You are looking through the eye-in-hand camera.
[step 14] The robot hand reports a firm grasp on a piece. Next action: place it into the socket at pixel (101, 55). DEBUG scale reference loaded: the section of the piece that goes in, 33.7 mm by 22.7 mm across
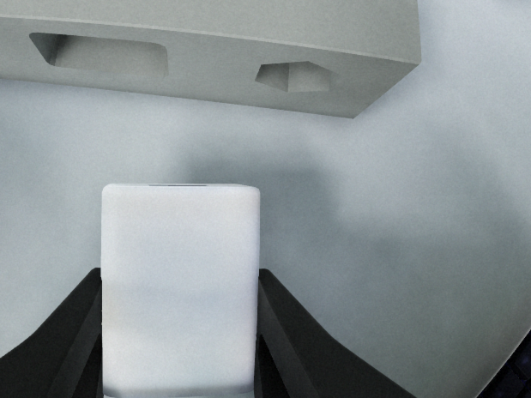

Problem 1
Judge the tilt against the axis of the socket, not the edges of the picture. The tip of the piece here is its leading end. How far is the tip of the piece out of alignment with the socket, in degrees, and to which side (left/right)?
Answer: 7 degrees, left
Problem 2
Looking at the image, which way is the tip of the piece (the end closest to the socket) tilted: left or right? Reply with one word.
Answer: left
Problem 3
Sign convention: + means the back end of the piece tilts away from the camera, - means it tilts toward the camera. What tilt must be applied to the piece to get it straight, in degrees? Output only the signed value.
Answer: -9
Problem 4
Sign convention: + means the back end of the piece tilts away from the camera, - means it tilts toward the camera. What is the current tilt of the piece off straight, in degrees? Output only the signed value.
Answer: +9
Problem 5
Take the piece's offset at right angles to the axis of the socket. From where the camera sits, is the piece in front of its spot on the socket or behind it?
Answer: in front
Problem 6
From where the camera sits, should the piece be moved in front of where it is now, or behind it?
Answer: behind
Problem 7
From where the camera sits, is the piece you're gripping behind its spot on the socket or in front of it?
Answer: In front
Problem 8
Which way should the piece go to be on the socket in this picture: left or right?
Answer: left
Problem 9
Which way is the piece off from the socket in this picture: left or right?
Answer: right
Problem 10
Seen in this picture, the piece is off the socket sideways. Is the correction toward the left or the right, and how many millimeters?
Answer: Toward the left, 23 mm
